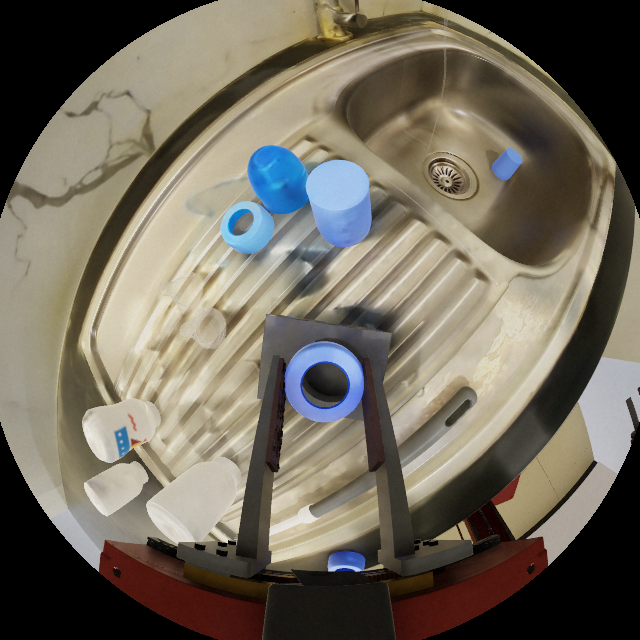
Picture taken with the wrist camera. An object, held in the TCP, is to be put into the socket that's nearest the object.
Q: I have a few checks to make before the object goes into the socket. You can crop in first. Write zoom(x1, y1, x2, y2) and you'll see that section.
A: zoom(240, 320, 380, 460)
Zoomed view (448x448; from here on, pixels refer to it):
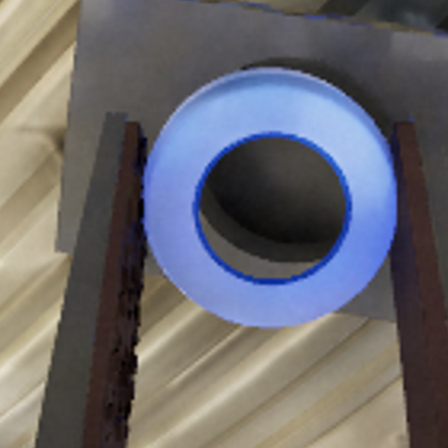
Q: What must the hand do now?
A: Swing the object's rear end 10° left and 5° down in the image, pivoting on its leading end. Shift the object 1.2 mm right. Then slide it straight in.
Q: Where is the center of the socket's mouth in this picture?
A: (289, 163)
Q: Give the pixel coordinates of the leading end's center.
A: (268, 188)
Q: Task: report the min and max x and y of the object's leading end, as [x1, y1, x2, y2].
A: [148, 68, 387, 302]
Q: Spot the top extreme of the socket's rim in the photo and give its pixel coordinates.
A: (289, 56)
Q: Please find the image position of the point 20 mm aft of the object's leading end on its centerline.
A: (272, 209)
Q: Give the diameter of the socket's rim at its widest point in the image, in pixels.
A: 213 px
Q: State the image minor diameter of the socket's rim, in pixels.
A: 204 px
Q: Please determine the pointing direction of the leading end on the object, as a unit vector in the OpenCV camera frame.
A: [-0.01, 0.09, 1.00]
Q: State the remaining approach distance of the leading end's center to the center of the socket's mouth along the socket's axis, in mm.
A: Hard to tell from nearly end-on: about 11 to 28 mm. A side view would settle it.
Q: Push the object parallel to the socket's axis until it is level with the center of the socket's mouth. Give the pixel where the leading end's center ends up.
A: (283, 163)
